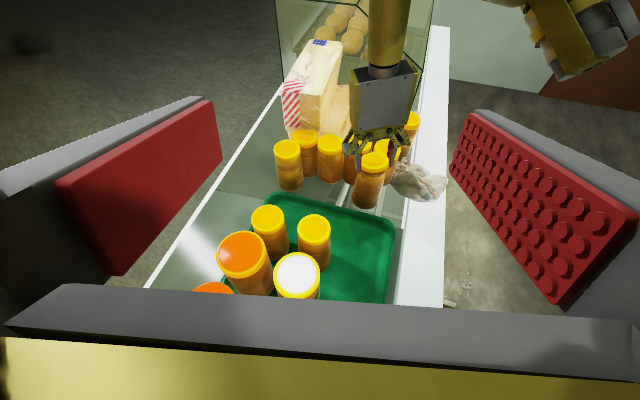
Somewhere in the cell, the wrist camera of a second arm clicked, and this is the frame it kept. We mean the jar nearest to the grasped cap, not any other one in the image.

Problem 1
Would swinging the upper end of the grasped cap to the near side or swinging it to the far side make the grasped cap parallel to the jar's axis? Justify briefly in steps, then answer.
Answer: If it were straight, the grasped cap would be seen about 45° from end-on
It's seen about 55° from end-on
Its upper end leans 55 - 45 = 10° to the far side, so its lower end points to the near side
Answer: Near side
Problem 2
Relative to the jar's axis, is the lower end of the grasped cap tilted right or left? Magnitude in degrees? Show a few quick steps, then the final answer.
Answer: Lower end at (374, 164)
10 mm back along its center line: (374, 160)
If it were straight, that would be at (374, 160)
The difference has a component of 1.0 px left
At about 0.5 px/mm, that's 1.0 / 0.5 = 2.0 mm
Its upper end leans asin(2.0 / 10) = 12° that way, so its lower end points right
Answer: 12° right
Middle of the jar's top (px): (373, 166)
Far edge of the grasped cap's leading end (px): (376, 156)
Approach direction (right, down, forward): [-0.02, 0.59, 0.81]
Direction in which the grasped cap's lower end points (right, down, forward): [0.13, 0.74, 0.66]
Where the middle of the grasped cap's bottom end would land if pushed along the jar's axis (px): (372, 168)
